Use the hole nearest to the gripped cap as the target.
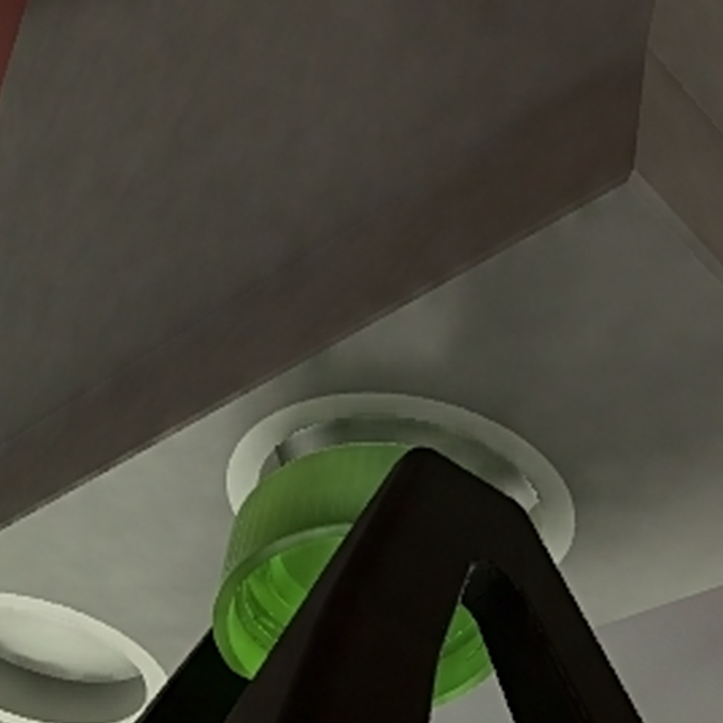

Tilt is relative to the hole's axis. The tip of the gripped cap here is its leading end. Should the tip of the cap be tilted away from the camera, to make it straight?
No
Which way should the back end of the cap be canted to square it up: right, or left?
It should be canted left.
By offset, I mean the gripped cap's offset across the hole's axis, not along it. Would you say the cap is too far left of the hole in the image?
Yes
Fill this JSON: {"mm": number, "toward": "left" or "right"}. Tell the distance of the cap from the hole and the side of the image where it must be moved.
{"mm": 2.2, "toward": "right"}
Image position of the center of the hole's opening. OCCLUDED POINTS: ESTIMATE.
x=398, y=510
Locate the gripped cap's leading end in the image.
x=371, y=536
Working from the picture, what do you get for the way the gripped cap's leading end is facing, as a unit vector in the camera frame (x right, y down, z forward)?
[-0.02, -0.65, 0.76]
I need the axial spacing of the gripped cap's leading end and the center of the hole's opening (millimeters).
4.0 mm
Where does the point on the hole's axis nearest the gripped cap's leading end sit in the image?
x=391, y=540
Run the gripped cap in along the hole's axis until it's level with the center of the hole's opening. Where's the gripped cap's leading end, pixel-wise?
x=378, y=507
